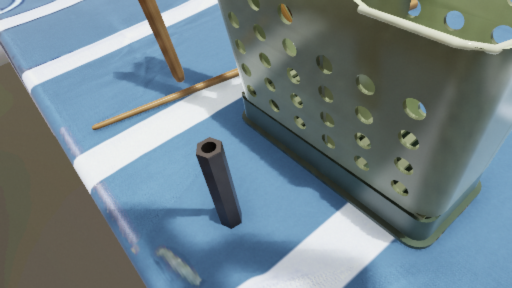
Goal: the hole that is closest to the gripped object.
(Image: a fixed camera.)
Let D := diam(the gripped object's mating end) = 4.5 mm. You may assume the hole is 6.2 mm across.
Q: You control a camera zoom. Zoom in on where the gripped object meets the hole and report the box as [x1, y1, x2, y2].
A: [60, 10, 260, 210]
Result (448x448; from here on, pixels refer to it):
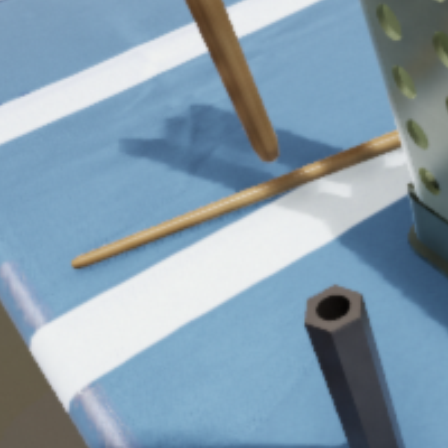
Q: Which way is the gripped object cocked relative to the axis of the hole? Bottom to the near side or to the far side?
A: far side
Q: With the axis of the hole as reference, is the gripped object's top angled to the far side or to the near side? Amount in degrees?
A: near side, 2 degrees
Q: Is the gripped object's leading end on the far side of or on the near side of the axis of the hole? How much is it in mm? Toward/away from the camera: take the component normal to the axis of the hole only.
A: near side, 0.5 mm
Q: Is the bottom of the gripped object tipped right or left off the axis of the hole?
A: right
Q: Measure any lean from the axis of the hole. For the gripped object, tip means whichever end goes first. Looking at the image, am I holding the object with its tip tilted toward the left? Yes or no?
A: No
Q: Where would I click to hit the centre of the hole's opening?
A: (333, 307)
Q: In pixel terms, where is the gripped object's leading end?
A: (271, 158)
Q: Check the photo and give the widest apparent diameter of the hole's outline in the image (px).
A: 35 px
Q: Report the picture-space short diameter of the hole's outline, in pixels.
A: 25 px
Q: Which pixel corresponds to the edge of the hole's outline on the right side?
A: (349, 302)
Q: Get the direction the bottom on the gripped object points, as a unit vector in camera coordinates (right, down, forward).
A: [0.17, 0.63, 0.76]
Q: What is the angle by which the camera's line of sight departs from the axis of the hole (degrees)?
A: 45 degrees
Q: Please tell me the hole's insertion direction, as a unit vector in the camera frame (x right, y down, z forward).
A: [0.12, 0.68, 0.72]
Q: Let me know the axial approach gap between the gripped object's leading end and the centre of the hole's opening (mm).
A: 34.3 mm
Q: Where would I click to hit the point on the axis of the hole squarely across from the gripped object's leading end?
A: (283, 152)
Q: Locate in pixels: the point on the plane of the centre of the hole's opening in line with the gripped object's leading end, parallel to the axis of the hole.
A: (323, 312)
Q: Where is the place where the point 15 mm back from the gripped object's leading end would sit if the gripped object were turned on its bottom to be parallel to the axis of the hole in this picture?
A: (241, 69)
